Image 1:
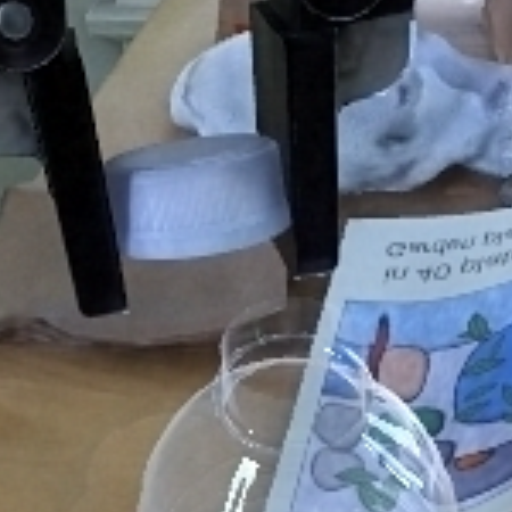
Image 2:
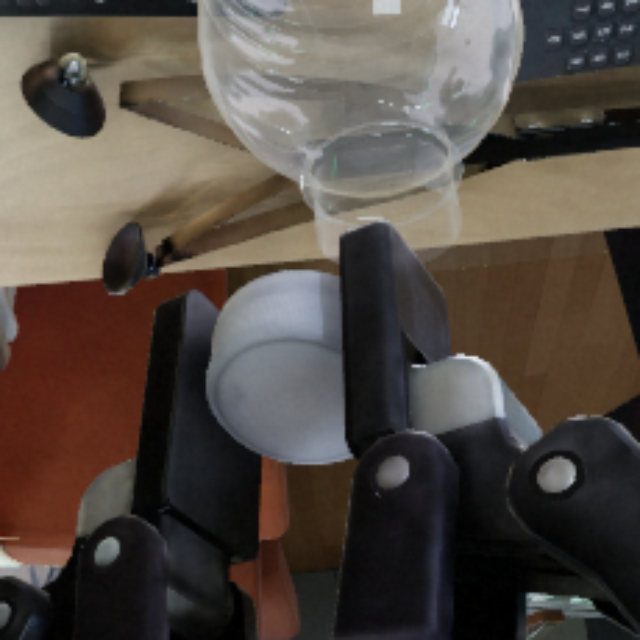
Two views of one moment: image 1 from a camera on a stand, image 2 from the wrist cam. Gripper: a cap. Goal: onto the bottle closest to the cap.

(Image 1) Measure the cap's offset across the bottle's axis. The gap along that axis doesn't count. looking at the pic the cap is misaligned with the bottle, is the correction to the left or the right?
to the right

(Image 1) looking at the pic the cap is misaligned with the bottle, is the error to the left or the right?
to the left

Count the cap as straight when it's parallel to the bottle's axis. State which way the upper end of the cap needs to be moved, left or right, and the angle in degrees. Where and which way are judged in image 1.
Right, 4 degrees

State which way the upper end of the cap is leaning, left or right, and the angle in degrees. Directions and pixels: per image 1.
Left, 4 degrees

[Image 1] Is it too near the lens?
No

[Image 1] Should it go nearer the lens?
Yes

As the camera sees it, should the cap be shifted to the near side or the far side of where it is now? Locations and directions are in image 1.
the near side

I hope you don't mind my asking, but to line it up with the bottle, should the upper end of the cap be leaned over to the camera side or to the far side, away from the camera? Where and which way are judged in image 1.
Camera side
